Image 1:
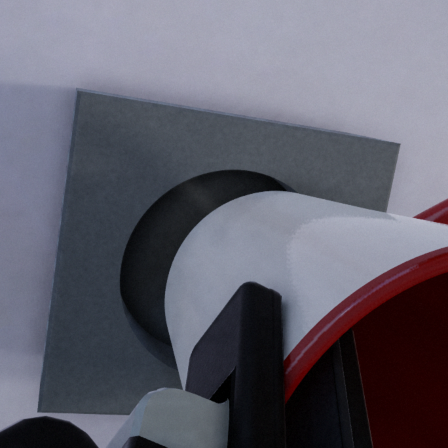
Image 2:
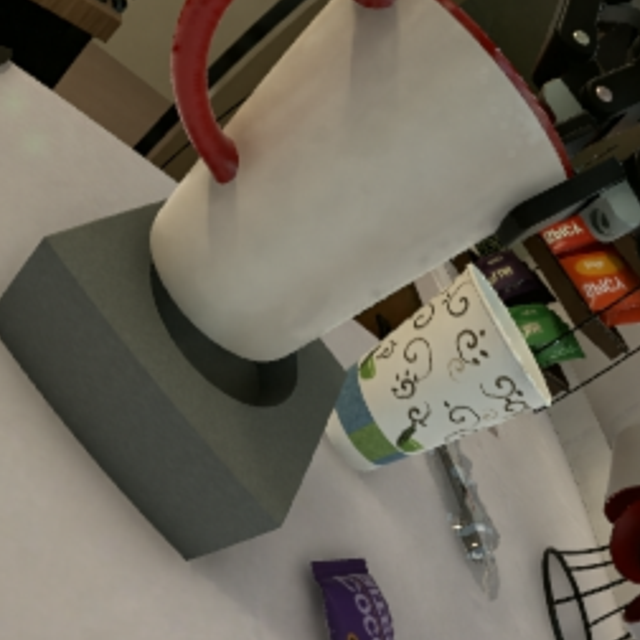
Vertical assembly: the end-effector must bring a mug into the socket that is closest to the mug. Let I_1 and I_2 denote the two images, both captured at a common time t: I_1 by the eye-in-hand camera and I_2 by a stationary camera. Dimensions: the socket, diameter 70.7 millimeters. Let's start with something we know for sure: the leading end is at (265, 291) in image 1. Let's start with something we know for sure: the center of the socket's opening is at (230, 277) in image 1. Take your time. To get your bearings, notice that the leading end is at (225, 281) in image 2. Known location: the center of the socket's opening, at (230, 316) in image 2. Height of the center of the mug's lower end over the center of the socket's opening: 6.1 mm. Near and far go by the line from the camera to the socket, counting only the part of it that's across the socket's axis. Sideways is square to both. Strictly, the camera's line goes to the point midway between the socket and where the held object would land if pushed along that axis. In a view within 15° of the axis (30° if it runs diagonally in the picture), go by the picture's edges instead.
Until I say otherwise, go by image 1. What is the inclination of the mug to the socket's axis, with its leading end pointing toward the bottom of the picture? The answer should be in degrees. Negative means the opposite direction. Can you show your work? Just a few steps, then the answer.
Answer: Leading end at (265, 291)
50 mm back along its center line: (330, 354)
If it were straight, that would be at (323, 355)
The difference has a component of 0.3 px toward the top of the picture
At about 3.75 px/mm, that's 0.3 / 3.75 = 0.1 mm
Its back end leans asin(0.1 / 50) = 0° that way
Answer: 0

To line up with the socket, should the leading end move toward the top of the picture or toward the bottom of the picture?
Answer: Up
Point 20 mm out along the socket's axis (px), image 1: (245, 297)
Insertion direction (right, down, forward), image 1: [-0.25, -0.20, 0.95]
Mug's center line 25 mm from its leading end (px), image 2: (275, 237)
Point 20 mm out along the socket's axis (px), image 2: (271, 285)
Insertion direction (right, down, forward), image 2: [-0.71, 0.52, 0.47]
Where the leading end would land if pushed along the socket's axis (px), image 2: (214, 290)
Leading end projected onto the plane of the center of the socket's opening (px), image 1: (260, 285)

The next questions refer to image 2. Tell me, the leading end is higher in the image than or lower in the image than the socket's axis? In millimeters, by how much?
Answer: 10.8 mm higher
